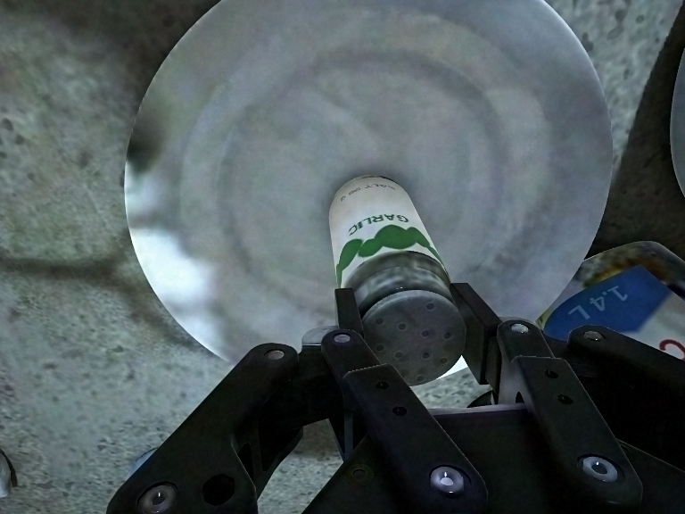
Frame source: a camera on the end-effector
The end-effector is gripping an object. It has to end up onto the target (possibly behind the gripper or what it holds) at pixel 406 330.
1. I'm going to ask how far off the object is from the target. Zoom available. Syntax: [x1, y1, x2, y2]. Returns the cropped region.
[280, 200, 510, 430]
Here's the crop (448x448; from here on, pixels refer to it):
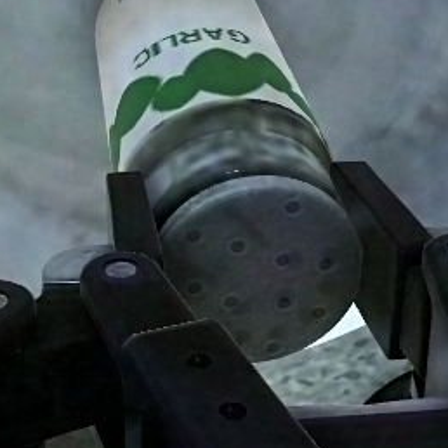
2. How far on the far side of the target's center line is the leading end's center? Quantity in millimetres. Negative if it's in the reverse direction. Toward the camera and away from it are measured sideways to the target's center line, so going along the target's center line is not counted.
-2.0
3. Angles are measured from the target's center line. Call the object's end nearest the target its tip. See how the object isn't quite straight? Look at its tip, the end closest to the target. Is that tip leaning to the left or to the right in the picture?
Left
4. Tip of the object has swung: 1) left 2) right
1
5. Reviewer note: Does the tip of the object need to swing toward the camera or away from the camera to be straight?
The tip needs to swing 6° toward the camera.
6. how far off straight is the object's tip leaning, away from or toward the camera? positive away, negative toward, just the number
+6°
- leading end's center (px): (251, 264)
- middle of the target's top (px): (245, 254)
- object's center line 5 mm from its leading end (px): (257, 281)
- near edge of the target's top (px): (219, 172)
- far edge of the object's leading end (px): (275, 342)
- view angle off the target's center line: 44°
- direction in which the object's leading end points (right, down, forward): [-0.08, -0.44, 0.89]
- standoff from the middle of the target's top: 5.1 mm
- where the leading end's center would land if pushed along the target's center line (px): (245, 246)
